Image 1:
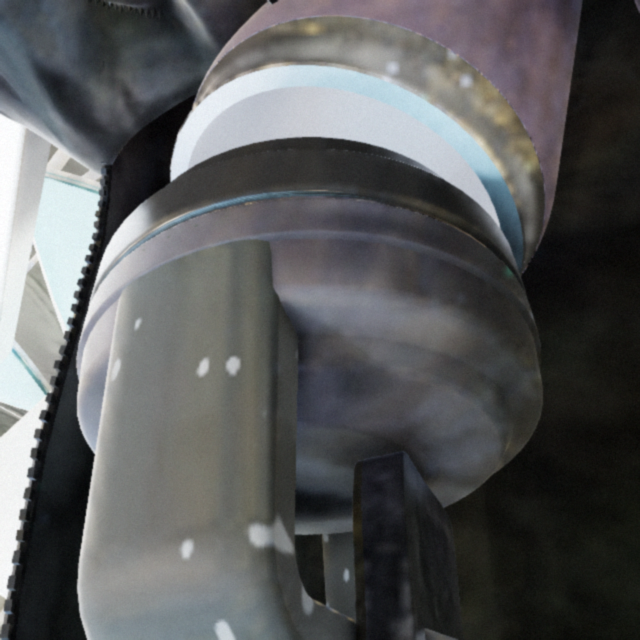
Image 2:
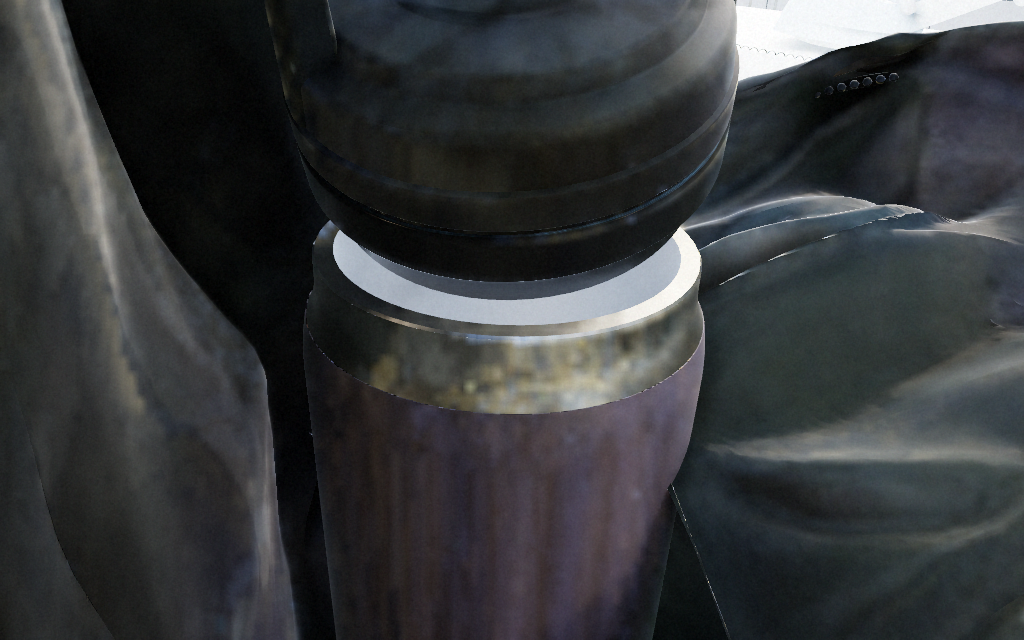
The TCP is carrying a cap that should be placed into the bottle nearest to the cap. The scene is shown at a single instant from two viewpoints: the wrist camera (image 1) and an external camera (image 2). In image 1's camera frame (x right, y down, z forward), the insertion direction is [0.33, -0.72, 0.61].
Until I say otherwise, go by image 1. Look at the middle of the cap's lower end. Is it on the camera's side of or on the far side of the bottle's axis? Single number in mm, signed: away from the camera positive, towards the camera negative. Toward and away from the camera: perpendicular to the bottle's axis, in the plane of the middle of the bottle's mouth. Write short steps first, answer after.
Image 1: leading end at [308, 288], bottle at [334, 242]
Image 2: leading end at [514, 167], bottle at [508, 240]
Let g be the gap along the axis, d the offset away from image 1's camera, and s the offset to the right in image 1
s ≈ -0.5 mm
In image 1 it looks 10.5 mm out along the axis: 0.71 g + 0.71 d = 10.5
In image 2 it looks 0.7 mm across the axis (right is positive): -0.89 d - 0.45 s = 0.7
Solving: g = 15.3 mm, d = -0.5 mm
Final answer: -0.5

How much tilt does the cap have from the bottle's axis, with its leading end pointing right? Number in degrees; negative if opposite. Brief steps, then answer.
Leading end at [308, 288]
50 mm back along its center line: [315, 544]
If it were straight, that would be at [193, 523]
The difference has a component of 117.6 px right
At about 6.83 px/mm, that's 117.6 / 6.83 = 17.2 mm
Its back end leans asin(17.2 / 50) = 20° that way, so its leading end points left
Final answer: -20

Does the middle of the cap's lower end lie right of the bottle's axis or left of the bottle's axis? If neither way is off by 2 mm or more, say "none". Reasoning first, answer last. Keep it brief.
Leading end at [308, 288], bottle at [334, 242]
Gap along the axis ≈ 15.5 mm
Pushed straight in, it lands at [333, 239]
Its miss has a component of 2.2 px left
Scale that way ≈ 4.65 px/mm
Offset = 2.2 / 4.65 = 0.5 mm
Final answer: none

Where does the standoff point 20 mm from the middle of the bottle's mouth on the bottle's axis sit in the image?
[302, 307]

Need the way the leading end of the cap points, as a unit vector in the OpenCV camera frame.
[-0.03, -0.78, 0.63]

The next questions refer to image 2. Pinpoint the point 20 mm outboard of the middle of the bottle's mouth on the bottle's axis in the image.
[511, 144]

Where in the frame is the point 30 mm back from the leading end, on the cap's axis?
[507, 22]

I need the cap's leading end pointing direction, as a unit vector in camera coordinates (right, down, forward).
[0.04, 0.64, 0.76]

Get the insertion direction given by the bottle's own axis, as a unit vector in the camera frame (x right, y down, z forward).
[-0.04, 0.87, 0.49]

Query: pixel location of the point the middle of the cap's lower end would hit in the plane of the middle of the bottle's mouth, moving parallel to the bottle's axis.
[511, 240]
